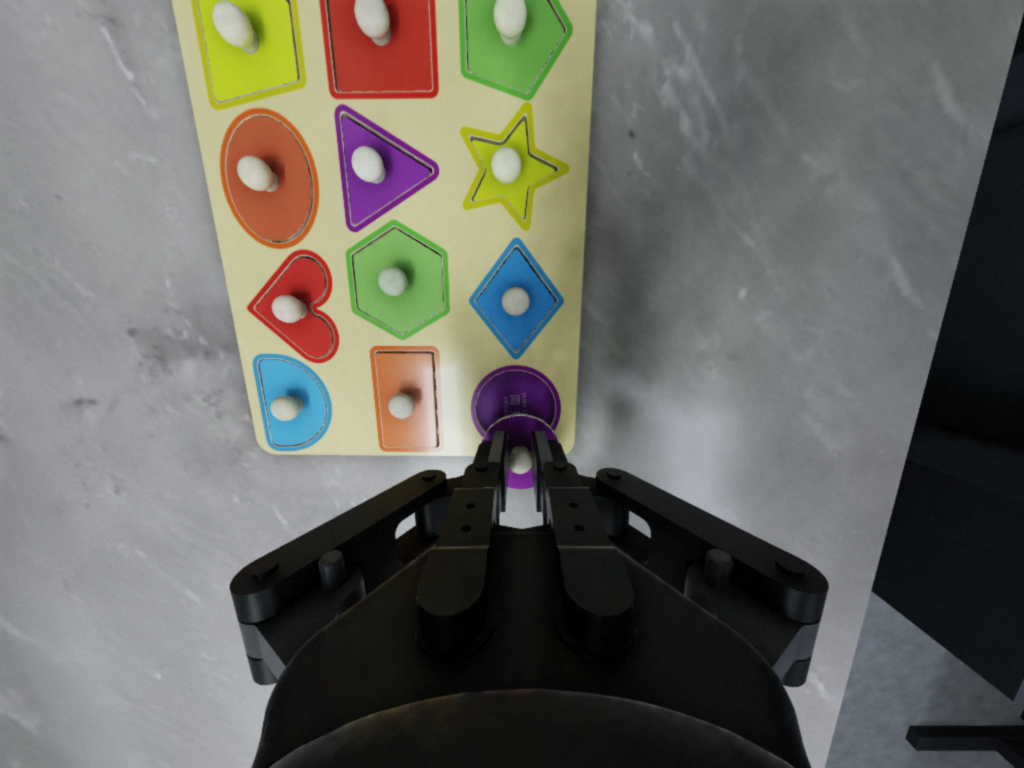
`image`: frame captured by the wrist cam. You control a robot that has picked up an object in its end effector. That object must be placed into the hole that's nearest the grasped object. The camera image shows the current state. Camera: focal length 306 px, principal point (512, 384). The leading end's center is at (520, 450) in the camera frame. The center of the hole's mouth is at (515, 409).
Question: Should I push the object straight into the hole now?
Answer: Not yet. Move the object 2 mm left and 21 mm toward the camera. Then push it straight in.
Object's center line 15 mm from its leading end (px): (520, 464)
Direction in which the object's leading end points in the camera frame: [0.03, -0.24, 0.97]
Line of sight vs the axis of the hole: 17 degrees
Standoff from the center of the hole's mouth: 7 mm
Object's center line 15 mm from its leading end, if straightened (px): (520, 464)
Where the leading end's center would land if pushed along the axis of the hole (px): (520, 445)
